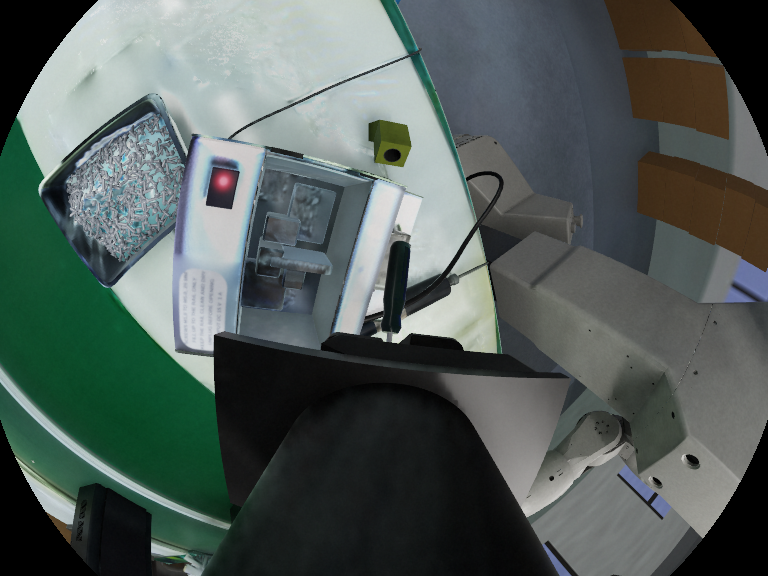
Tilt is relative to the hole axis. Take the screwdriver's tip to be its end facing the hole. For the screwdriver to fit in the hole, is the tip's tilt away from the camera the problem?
No

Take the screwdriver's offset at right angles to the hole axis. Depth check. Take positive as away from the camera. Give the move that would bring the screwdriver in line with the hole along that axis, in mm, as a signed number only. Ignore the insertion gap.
+3.2

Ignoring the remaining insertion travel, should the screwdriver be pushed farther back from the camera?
Yes.

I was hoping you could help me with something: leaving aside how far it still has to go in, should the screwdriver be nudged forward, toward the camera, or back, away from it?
back

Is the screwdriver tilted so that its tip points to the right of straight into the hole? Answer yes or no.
yes

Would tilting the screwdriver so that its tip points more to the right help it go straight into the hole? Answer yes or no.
no

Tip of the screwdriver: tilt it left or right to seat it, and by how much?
Left by 11°
